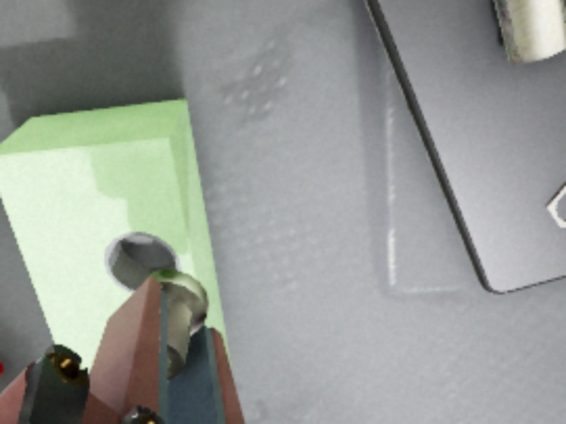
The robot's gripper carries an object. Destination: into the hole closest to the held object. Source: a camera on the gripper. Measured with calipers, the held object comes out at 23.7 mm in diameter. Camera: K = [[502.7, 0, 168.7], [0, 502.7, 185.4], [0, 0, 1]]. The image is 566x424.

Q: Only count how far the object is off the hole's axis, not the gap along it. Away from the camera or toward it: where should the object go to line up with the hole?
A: Away from it

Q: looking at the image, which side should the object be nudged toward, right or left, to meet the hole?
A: left

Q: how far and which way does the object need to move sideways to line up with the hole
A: 14 mm left

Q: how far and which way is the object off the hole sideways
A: 14 mm right
